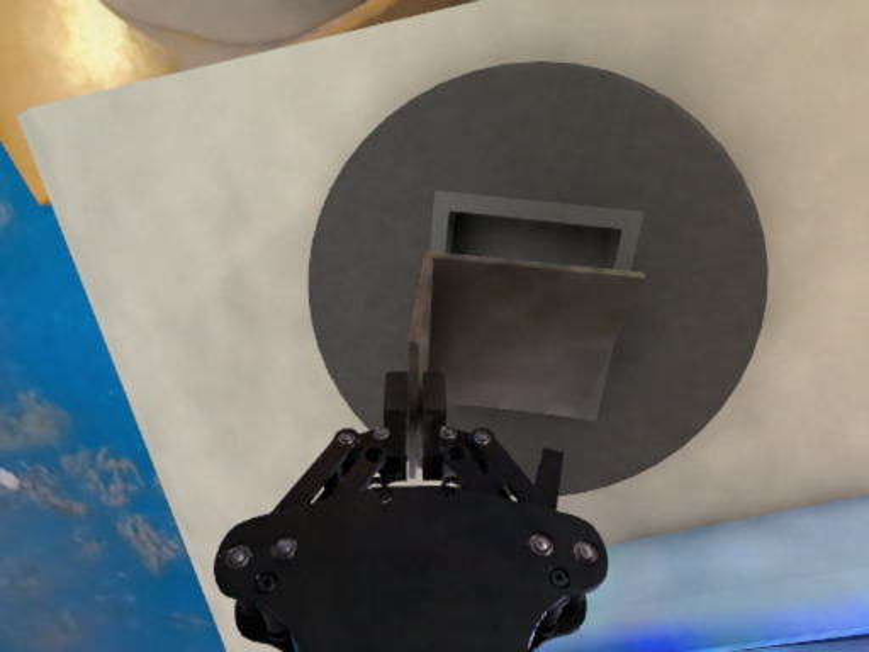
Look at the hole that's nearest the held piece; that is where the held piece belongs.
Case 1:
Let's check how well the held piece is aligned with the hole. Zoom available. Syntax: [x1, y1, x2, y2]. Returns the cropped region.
[320, 50, 740, 470]
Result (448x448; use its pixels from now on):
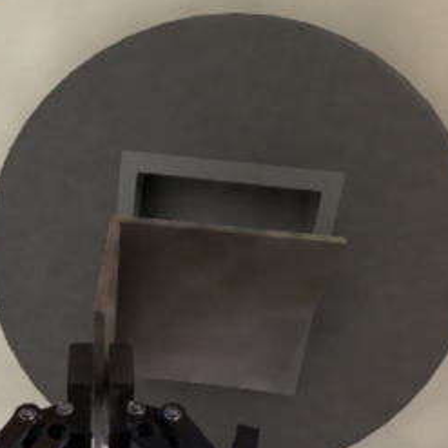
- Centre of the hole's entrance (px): [212, 279]
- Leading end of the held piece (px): [206, 312]
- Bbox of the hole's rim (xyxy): [119, 171, 322, 378]
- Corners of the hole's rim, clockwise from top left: [137, 171], [322, 191], [281, 378], [119, 353]
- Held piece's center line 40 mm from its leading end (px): [207, 410]
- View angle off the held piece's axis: 48°
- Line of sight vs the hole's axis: 17°

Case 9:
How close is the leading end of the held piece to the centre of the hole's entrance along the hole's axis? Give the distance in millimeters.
Hard to tell from this far: roughly 36 to 60 mm. A closer look would help.
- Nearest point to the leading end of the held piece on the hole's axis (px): [212, 315]
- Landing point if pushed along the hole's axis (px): [207, 277]

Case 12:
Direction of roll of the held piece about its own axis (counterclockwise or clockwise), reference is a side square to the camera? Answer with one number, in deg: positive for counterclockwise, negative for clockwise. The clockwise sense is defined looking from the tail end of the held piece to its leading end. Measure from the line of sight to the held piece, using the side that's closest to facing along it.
-9

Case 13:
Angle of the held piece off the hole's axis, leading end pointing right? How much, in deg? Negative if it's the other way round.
-2

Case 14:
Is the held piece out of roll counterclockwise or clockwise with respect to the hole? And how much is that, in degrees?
Clockwise, 1°

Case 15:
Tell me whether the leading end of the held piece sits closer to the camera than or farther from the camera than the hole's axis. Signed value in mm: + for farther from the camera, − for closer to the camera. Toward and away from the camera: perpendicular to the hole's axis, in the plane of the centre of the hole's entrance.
-1

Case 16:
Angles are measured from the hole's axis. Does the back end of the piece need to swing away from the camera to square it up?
No
